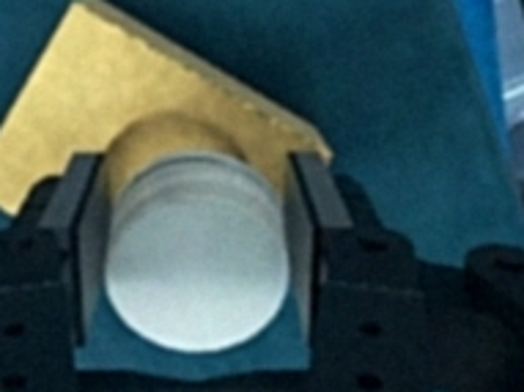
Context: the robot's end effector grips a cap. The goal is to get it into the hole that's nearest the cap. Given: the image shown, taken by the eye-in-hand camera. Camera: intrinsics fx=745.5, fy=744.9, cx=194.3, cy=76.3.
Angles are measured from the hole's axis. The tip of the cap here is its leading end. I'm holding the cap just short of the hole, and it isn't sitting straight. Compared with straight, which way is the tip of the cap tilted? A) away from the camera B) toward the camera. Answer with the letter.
B
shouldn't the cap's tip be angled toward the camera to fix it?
no
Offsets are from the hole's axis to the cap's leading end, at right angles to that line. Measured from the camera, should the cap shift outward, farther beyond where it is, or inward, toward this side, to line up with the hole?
Outward
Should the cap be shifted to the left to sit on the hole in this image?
Yes
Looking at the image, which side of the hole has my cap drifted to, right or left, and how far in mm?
Right, 6.3 mm
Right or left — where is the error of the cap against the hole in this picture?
Right
